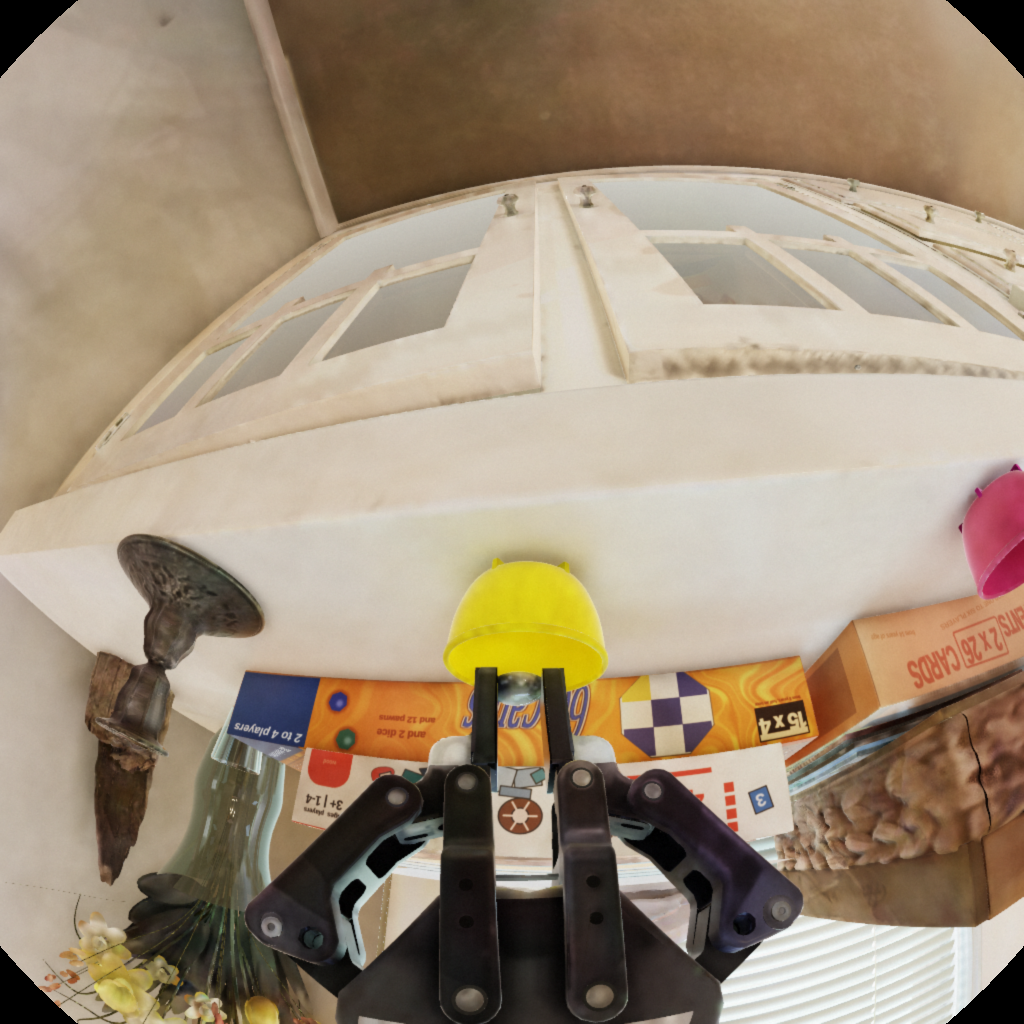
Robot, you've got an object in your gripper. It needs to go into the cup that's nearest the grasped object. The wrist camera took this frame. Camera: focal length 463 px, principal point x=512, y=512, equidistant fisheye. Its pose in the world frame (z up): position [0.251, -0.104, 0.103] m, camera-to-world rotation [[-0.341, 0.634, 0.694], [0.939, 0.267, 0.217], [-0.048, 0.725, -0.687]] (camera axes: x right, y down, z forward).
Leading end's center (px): x=517, y=680
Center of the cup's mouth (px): x=525, y=667
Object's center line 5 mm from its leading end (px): x=518, y=692
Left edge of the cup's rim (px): x=449, y=663
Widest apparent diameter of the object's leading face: 51 px
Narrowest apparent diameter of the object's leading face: 24 px
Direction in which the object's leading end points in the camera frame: [-0.02, -0.65, 0.76]
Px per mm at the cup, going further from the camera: 1.1
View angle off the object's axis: 61°
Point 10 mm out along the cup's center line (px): x=524, y=693
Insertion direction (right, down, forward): [0.05, -0.73, 0.69]
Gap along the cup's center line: 0.50 cm
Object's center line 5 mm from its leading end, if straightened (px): x=517, y=693
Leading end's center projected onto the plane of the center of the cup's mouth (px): x=518, y=667
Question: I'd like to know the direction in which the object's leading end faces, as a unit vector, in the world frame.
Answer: [0.13, -0.02, -0.99]
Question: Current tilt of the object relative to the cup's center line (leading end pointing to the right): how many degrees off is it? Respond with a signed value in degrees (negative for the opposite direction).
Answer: -4
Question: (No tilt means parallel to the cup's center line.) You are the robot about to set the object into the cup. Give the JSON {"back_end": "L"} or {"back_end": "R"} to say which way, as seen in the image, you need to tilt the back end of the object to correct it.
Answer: {"back_end": "L"}
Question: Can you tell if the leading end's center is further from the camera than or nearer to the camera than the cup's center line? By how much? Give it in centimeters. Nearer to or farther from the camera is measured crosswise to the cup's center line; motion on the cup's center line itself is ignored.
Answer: 0.02 cm nearer
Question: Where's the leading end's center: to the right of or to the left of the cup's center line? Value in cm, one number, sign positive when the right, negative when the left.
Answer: -0.24
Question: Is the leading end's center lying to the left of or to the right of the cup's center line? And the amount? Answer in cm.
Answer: 0.24 cm left
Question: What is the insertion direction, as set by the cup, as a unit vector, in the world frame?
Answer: [0.00, 0.00, -1.00]
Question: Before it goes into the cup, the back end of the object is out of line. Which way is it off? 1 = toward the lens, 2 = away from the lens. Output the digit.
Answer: 1
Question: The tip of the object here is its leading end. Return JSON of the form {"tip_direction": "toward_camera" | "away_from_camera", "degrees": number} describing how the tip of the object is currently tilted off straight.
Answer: {"tip_direction": "away_from_camera", "degrees": 6}
